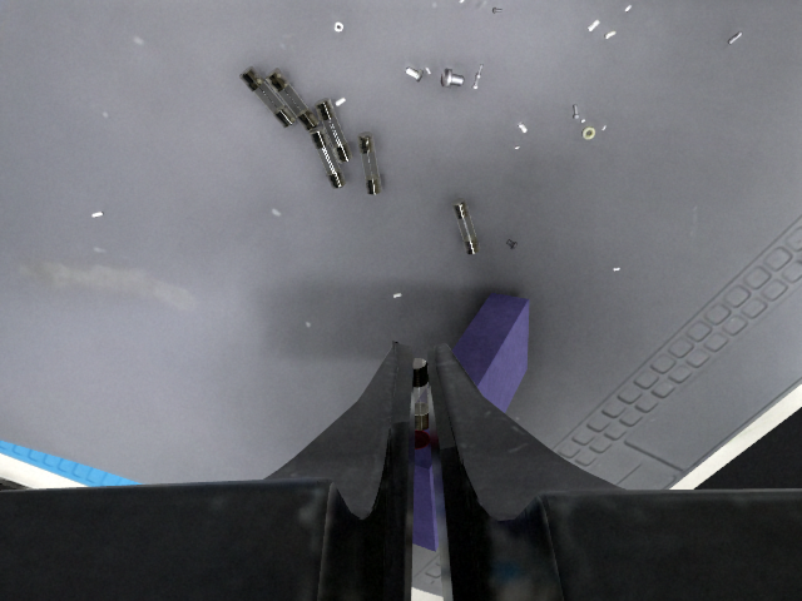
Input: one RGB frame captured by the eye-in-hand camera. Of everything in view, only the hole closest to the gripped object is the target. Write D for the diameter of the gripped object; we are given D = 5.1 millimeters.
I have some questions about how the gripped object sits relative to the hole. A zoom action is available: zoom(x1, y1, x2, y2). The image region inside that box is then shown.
zoom(330, 330, 500, 500)
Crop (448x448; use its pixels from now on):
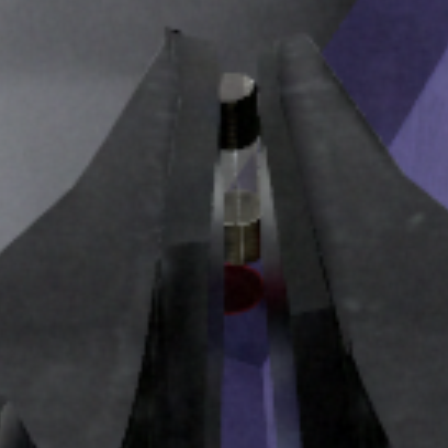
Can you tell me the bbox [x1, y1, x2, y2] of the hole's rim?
[196, 265, 262, 312]
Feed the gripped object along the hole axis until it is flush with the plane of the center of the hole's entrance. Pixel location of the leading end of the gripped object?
[246, 309]
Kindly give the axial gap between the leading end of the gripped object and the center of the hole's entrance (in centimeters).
0.79
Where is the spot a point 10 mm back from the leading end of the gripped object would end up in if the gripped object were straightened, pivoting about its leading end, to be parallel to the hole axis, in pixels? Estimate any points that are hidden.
[234, 169]
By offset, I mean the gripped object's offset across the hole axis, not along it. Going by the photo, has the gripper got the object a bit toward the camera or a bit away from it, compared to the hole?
A bit toward the camera, 3.1 mm.
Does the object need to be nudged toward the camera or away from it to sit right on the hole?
Away from it
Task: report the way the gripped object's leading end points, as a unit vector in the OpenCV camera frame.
[0.08, 0.85, 0.51]
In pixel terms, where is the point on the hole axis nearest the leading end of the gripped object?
[223, 229]
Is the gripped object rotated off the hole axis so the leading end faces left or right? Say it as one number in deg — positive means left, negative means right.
0
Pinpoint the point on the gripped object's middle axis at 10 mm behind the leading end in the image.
[235, 168]
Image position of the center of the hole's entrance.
[229, 288]
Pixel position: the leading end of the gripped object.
[241, 249]
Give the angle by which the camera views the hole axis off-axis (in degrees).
46
